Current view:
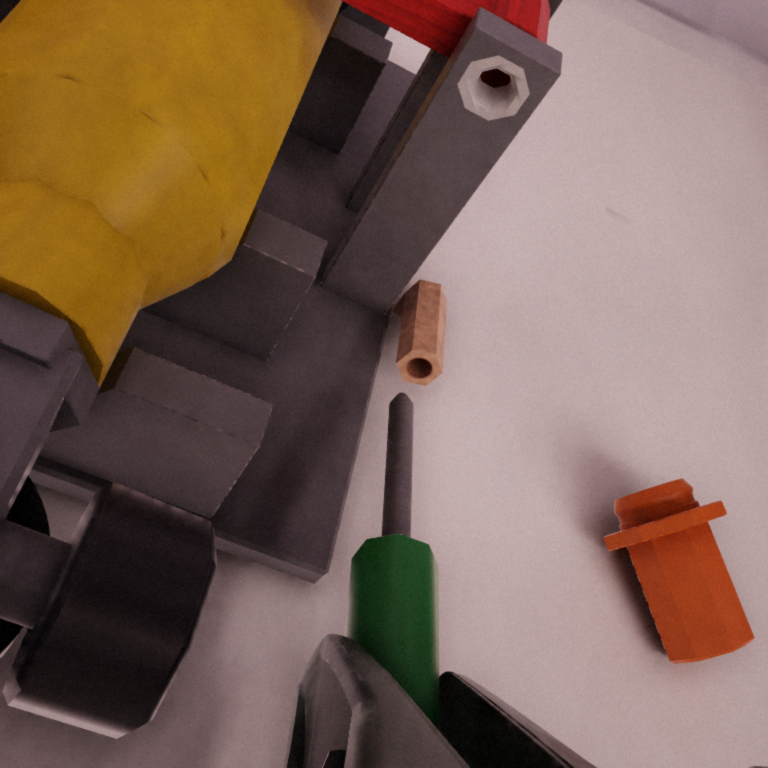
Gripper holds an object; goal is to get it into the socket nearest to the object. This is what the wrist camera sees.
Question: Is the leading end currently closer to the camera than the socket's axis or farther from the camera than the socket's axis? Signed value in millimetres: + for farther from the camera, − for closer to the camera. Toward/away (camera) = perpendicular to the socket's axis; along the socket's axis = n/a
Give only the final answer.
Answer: -1.8
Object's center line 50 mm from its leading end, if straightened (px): (383, 557)
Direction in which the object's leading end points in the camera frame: [0.04, -0.64, 0.76]
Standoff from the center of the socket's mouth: 13.8 mm
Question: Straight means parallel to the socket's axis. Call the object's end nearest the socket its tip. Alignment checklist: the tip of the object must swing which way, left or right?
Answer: right
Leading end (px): (402, 395)
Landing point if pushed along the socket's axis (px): (405, 361)
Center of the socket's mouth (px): (419, 368)
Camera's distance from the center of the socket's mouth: 21.3 cm
